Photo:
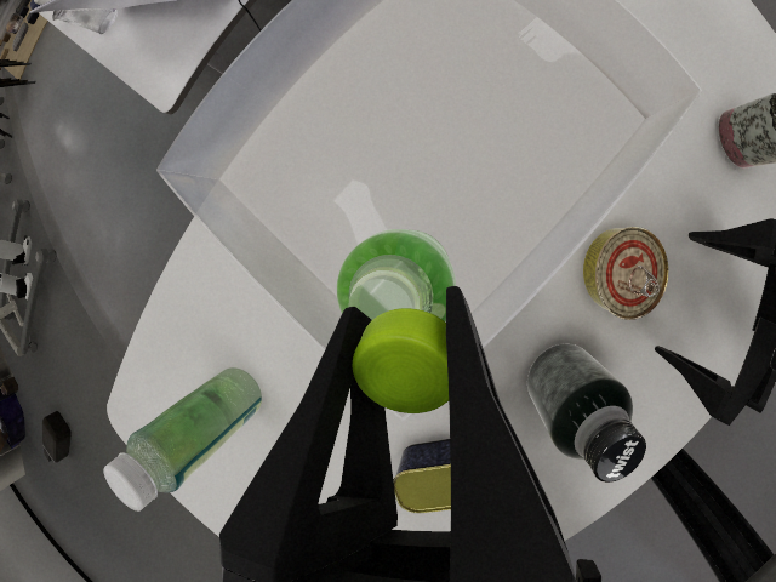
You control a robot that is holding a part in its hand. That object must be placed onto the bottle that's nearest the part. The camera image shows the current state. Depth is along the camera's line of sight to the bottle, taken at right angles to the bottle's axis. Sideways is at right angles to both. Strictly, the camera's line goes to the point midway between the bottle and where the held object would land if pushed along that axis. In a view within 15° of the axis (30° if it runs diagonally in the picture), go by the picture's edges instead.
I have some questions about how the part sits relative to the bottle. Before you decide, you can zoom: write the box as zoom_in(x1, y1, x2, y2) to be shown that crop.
zoom_in(230, 200, 500, 470)
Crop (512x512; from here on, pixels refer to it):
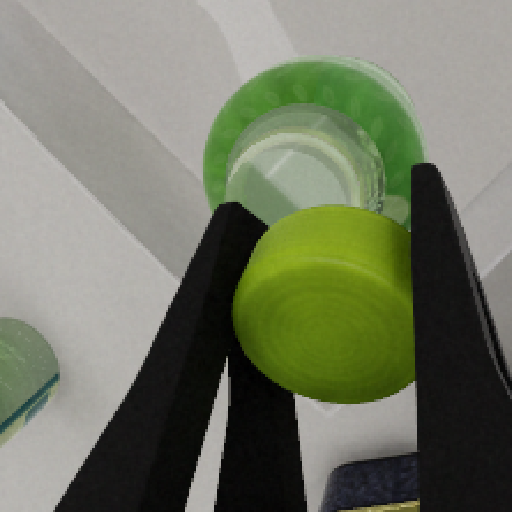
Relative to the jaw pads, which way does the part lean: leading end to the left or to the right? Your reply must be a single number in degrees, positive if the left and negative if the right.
-1
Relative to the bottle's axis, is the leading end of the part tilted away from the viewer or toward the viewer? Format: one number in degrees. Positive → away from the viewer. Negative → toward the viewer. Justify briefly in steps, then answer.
If it were straight, the part would be seen about 21° from end-on
It's seen about 39° from end-on
Its rear end leans 39 - 21 = 18° away from the viewer, so its leading end points toward the viewer
=> -18
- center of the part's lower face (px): (344, 288)
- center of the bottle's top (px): (284, 211)
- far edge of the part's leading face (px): (309, 348)
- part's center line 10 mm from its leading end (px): (331, 330)
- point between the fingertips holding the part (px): (333, 197)
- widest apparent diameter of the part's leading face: 195 px
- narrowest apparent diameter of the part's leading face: 150 px
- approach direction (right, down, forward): [0.15, -0.17, 0.97]
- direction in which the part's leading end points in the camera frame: [0.24, -0.46, 0.86]
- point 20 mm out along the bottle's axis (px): (264, 238)
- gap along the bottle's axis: 31.4 mm
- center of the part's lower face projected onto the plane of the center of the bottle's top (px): (356, 234)
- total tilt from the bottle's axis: 19°
